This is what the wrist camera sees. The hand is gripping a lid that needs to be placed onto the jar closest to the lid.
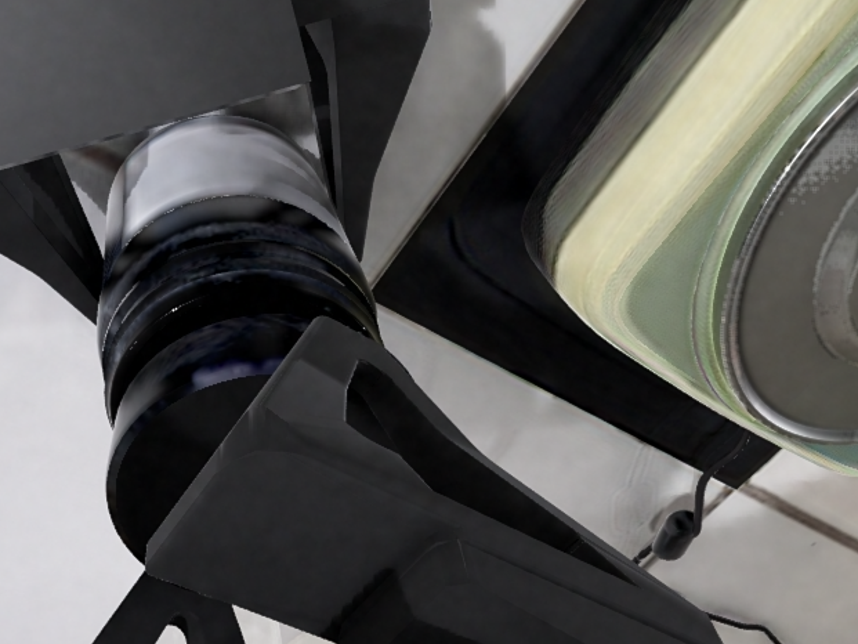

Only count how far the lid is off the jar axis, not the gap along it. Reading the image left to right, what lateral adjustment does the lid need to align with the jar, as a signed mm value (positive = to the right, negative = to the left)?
-2.5 mm

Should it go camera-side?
Yes.

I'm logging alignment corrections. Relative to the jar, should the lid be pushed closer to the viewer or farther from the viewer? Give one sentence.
It should be pushed closer to the viewer.

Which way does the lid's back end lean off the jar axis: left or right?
Left

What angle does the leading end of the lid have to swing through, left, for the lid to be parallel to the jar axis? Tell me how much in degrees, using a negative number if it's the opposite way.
6
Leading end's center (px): (273, 444)
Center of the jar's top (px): (254, 406)
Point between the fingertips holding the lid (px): (260, 457)
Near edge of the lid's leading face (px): (249, 312)
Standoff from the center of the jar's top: 3.5 mm
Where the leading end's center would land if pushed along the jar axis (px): (271, 434)
